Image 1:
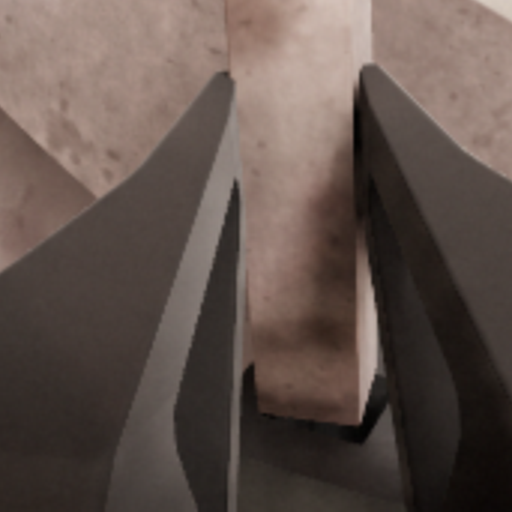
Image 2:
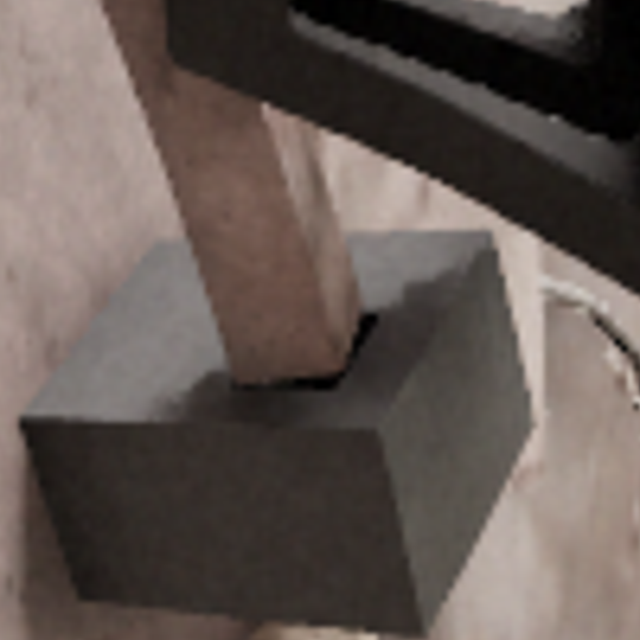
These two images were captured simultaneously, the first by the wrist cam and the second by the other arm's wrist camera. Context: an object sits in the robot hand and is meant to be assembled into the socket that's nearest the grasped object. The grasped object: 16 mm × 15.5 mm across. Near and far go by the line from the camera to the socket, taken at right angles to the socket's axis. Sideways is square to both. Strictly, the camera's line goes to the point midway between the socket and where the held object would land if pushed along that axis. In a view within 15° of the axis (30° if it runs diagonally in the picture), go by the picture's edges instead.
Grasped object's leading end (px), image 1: (319, 390)
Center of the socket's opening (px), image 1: (333, 398)
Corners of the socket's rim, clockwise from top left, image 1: (307, 355), (402, 380), (362, 445), (260, 414)
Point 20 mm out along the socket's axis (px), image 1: (332, 309)
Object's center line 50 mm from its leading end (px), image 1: (307, 127)
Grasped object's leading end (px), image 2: (301, 345)
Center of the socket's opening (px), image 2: (305, 349)
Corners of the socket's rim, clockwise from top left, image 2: (276, 311), (383, 310), (336, 390), (226, 387)
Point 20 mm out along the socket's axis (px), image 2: (264, 211)
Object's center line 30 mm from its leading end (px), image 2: (234, 136)
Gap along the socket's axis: 1.9 mm
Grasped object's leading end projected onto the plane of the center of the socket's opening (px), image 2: (304, 358)
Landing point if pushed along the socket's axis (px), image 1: (319, 398)
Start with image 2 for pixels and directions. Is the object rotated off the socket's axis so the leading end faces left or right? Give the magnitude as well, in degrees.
Right, 1°
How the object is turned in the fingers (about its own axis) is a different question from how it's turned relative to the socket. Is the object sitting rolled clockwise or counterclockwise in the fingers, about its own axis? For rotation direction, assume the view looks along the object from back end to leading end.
Clockwise
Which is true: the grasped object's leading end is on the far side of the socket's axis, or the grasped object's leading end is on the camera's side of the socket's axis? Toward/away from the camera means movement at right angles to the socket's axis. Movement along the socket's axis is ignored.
Camera's side
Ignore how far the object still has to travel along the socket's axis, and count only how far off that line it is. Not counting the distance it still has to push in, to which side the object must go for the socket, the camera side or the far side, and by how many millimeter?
To the far side, 2.1 mm.
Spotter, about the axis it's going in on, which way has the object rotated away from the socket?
Counterclockwise
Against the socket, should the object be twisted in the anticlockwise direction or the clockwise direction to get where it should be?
clockwise
